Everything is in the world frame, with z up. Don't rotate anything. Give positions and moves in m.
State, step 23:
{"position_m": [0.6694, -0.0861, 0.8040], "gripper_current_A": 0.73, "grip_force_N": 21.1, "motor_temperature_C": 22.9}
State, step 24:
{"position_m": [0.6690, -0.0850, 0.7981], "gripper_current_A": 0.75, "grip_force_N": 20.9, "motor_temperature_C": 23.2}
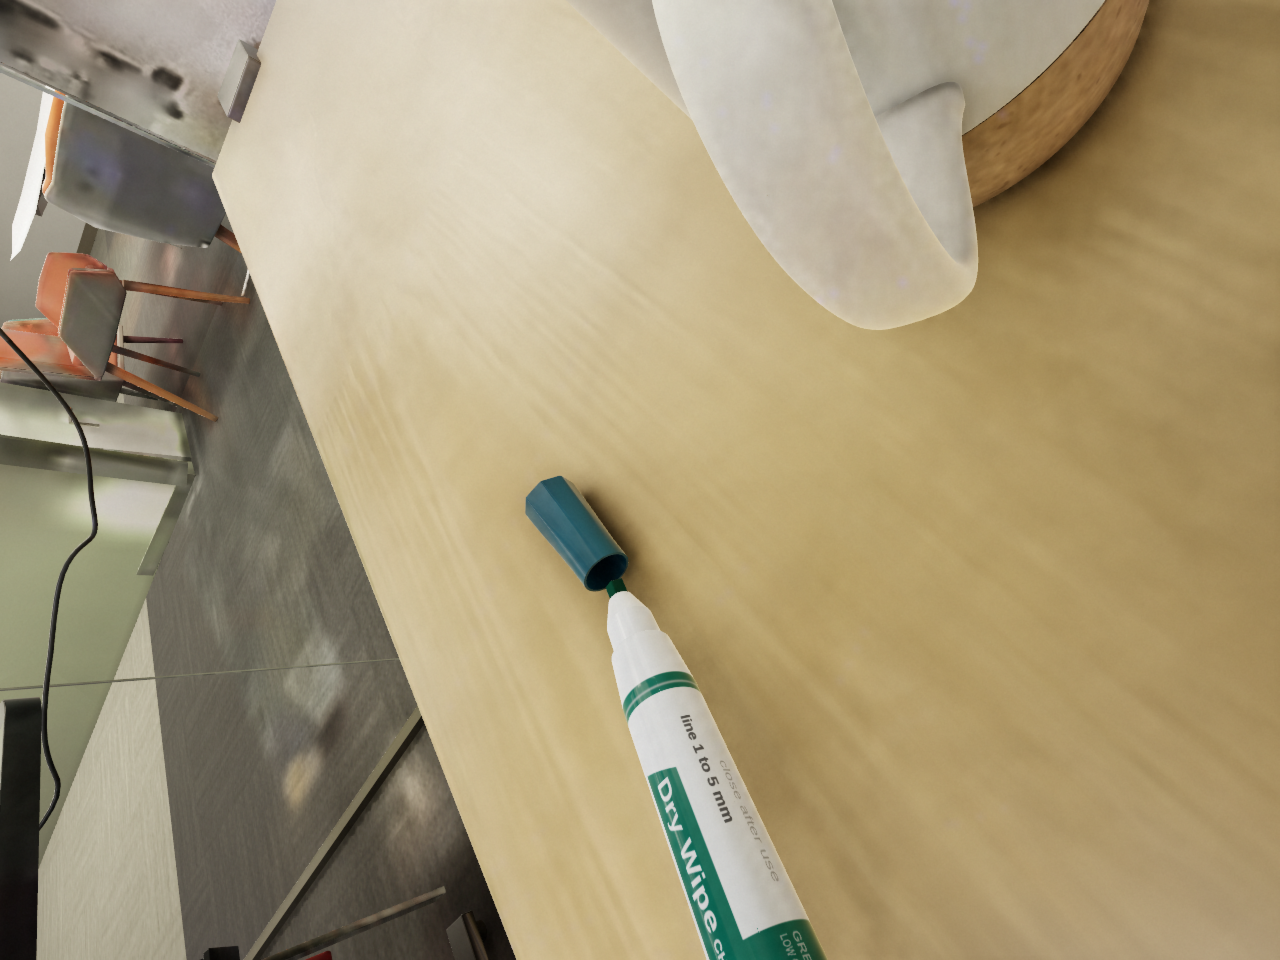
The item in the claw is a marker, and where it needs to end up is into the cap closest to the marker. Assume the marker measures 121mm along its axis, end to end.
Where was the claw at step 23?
[0.6694, -0.0861, 0.8040]
